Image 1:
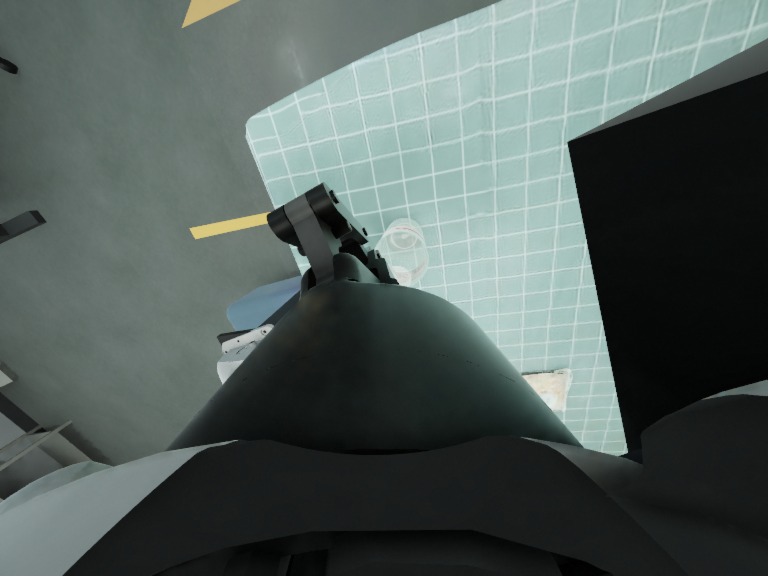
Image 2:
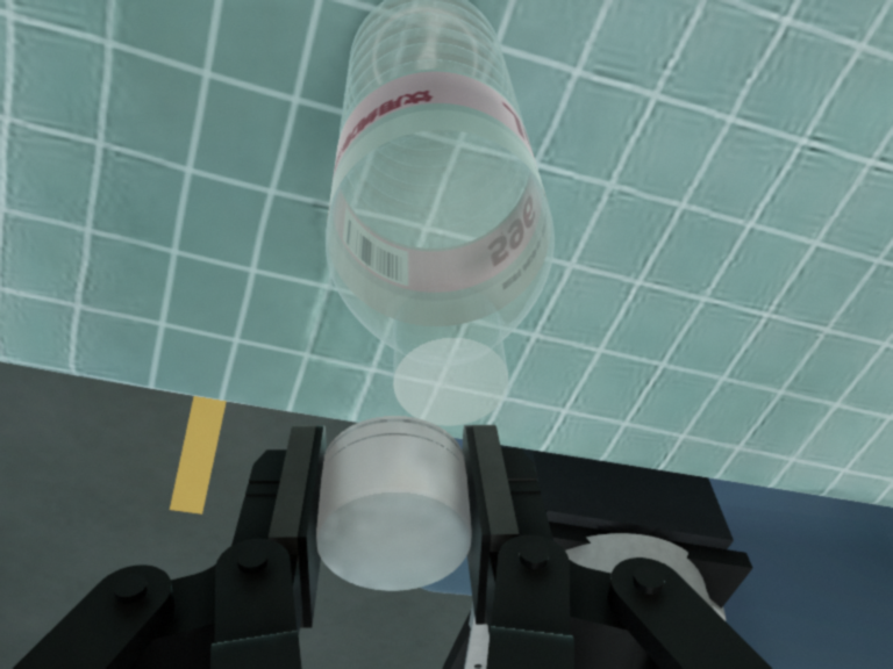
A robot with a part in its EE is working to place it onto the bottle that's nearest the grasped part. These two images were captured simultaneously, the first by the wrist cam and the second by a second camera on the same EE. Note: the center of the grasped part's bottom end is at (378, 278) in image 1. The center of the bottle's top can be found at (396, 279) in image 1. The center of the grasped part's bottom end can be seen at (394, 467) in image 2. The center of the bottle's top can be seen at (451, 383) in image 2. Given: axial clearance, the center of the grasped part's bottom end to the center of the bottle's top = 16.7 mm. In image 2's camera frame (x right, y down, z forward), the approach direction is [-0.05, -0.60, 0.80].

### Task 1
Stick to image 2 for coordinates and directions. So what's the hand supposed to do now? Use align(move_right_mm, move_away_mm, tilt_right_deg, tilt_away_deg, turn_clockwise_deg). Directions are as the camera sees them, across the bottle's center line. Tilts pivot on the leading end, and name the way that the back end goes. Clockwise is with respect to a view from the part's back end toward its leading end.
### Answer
align(13.2, -9.0, 0, 0, 0)
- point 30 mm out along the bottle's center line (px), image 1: (394, 293)
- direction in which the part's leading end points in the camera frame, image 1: [0.12, -0.39, 0.91]
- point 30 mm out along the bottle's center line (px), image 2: (458, 481)
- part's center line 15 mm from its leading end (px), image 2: (394, 521)
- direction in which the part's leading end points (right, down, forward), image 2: [-0.05, -0.60, 0.80]
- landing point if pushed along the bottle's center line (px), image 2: (394, 415)
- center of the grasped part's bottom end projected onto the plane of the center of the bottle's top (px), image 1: (381, 271)
